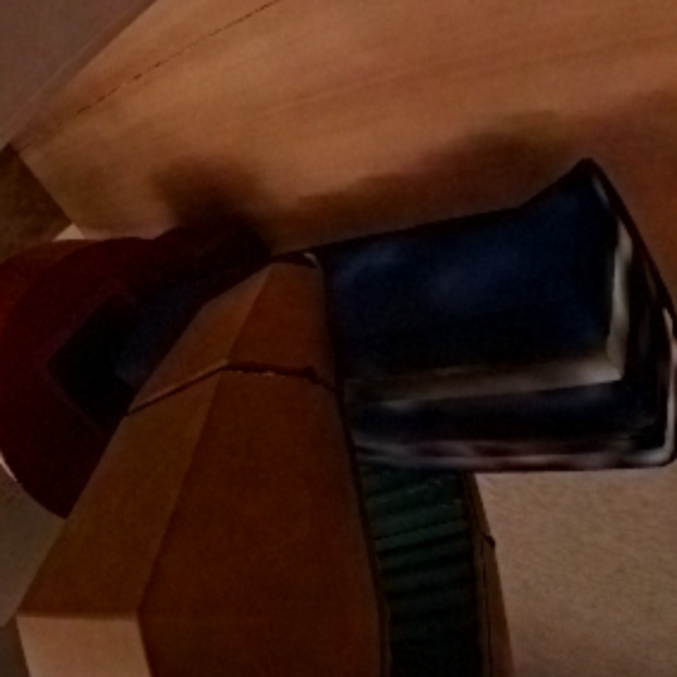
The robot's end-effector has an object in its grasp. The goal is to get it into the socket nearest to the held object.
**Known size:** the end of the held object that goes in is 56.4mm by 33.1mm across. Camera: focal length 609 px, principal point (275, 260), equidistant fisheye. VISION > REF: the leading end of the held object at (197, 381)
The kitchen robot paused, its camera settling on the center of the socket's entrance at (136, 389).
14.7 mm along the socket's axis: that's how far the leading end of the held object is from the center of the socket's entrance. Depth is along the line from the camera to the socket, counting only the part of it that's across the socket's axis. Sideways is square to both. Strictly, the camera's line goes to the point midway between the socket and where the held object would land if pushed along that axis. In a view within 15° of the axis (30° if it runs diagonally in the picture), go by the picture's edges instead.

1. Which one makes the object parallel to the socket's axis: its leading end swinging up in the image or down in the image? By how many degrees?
Up, 12°
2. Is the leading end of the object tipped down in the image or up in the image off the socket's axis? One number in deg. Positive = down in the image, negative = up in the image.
12
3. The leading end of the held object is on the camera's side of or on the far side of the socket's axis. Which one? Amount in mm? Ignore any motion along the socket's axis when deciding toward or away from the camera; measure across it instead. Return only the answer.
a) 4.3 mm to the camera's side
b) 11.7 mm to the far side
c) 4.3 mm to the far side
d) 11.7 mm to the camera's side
b
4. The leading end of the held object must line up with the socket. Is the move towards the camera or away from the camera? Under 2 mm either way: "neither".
Towards
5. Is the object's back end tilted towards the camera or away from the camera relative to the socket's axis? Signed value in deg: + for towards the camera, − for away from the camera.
6
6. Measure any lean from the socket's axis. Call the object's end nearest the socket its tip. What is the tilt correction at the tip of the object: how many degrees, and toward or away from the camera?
6° toward the camera
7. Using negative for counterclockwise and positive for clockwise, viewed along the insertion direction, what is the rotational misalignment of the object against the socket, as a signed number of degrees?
-9°
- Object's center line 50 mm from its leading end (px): (299, 371)
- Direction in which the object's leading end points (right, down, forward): [-0.63, 0.21, 0.75]
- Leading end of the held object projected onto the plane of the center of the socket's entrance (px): (173, 373)
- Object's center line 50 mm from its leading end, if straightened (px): (304, 414)
